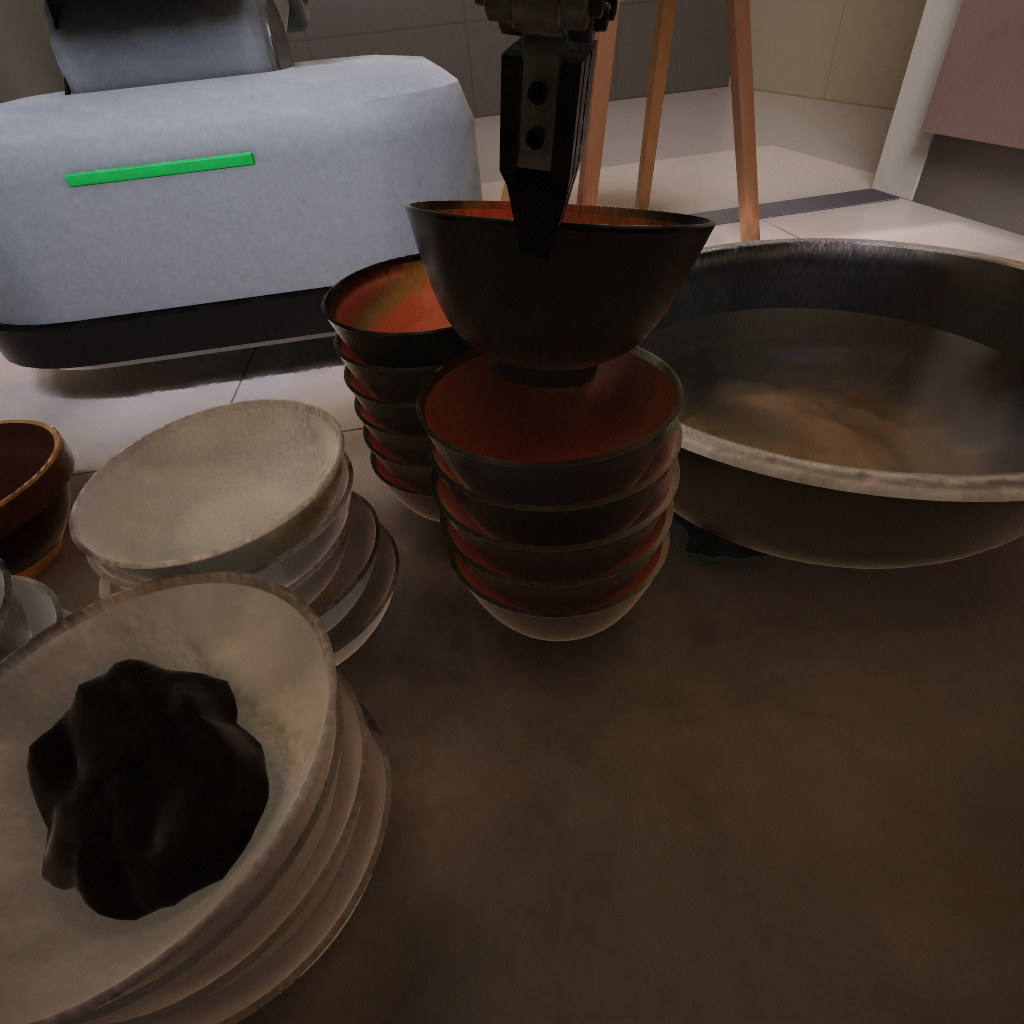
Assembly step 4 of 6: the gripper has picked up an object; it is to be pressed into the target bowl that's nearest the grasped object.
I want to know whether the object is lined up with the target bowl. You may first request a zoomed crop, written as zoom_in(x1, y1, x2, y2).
zoom_in(350, 120, 830, 600)
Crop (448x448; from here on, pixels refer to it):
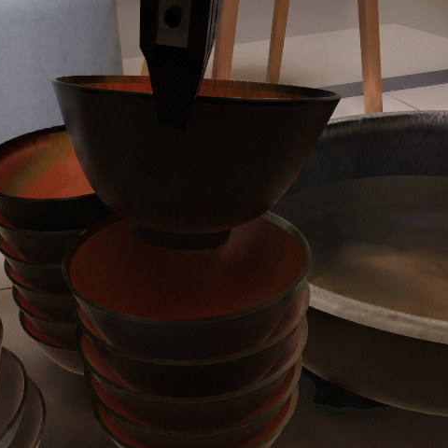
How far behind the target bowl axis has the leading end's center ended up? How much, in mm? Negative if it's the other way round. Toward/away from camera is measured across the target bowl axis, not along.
5
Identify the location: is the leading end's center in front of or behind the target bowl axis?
behind
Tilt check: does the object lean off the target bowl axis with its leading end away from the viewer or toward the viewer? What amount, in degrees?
toward, 8.3°
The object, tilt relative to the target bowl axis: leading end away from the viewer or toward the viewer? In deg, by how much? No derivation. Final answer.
toward, 8.3°
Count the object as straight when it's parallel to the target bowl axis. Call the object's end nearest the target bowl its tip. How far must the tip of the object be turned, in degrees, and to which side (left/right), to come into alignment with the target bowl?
8.3 degrees, right
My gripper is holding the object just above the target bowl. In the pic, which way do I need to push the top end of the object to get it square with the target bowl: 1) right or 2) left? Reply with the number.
2
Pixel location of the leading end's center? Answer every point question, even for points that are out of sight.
(179, 232)
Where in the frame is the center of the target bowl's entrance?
(184, 250)
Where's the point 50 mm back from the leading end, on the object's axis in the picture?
(189, 123)
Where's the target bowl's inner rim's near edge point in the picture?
(188, 320)
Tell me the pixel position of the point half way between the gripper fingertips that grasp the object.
(172, 146)
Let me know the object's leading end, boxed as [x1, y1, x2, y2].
[129, 216, 229, 250]
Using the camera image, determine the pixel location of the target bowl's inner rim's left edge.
(68, 258)
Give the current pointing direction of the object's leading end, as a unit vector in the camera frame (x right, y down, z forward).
[-0.06, 0.84, 0.54]
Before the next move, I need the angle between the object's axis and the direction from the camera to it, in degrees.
71.6°
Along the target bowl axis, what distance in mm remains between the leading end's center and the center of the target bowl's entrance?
8 mm
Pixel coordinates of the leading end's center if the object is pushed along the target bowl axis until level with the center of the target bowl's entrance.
(180, 245)
